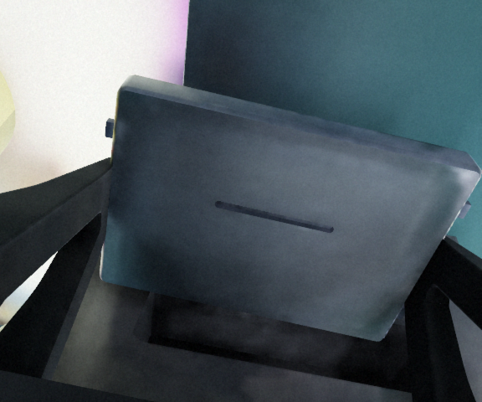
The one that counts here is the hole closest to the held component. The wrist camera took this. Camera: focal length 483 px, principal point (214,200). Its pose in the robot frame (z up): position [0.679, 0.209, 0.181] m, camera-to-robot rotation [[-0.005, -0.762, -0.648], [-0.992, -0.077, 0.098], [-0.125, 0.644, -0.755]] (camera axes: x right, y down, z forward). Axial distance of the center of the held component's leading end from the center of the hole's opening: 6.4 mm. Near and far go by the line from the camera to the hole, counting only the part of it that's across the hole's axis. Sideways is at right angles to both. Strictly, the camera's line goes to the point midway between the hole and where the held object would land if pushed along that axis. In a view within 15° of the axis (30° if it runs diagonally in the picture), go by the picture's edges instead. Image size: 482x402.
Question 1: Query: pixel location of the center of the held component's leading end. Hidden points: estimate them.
(242,292)
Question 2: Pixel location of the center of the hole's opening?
(292,335)
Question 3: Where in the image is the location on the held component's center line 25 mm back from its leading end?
(265,222)
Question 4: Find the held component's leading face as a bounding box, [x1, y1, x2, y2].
[98, 244, 381, 344]
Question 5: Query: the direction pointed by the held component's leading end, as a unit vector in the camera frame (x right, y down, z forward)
[-0.20, 0.81, 0.55]
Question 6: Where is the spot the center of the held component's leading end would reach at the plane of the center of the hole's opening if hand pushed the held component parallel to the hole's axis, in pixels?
(238,305)
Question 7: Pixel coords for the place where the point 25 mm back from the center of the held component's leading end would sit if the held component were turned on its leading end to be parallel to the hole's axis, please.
(260,230)
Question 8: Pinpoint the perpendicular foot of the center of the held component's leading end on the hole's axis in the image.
(298,322)
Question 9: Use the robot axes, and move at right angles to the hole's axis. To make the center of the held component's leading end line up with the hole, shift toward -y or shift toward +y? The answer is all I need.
-y
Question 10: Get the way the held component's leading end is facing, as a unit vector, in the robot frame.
[-0.97, 0.19, 0.13]
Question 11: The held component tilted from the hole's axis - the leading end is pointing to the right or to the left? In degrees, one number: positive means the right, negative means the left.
-1
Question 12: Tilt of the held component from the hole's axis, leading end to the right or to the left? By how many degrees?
Left, 1°
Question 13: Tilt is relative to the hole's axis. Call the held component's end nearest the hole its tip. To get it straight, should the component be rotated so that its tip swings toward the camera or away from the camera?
Away from the camera
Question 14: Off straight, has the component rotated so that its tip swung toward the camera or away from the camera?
Toward the camera
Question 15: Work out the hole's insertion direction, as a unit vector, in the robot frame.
[-0.99, 0.15, 0.00]
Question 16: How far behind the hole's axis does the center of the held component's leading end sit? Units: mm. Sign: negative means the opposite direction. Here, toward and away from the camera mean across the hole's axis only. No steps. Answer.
+2.6
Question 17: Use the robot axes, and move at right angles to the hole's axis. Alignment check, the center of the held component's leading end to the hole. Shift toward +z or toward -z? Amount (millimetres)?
+z, 6.6 mm
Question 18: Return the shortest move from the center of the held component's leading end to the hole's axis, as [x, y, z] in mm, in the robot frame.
[-2.4, -15.8, 6.6]
